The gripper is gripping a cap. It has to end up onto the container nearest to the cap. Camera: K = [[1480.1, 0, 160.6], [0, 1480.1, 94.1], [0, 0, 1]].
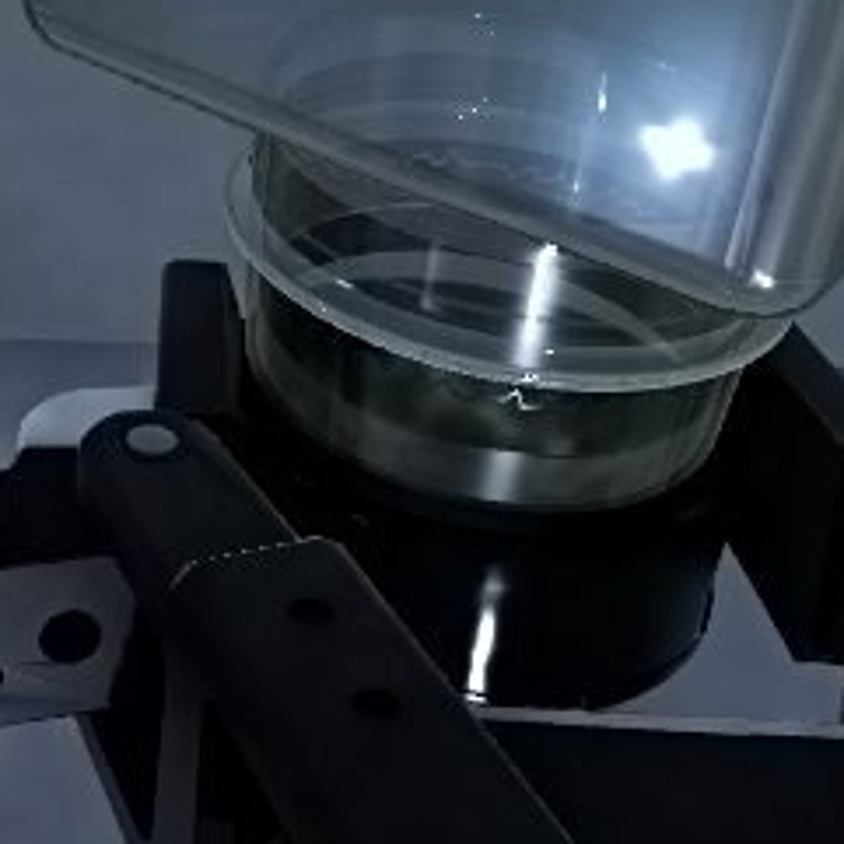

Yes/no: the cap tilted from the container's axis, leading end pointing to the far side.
Yes

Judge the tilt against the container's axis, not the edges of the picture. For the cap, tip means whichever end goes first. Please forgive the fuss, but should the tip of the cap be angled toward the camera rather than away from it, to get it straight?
Yes

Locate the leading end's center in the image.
(472, 389)

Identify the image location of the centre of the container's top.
(476, 360)

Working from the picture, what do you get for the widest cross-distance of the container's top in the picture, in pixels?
485

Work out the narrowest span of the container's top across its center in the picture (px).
250

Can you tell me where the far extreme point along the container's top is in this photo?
(496, 253)

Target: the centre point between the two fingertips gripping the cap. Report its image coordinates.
(452, 344)

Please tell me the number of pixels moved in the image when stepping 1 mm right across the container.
9.9

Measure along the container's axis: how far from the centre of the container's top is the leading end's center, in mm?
3.6 mm

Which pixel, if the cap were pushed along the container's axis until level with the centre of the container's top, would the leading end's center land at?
(477, 360)
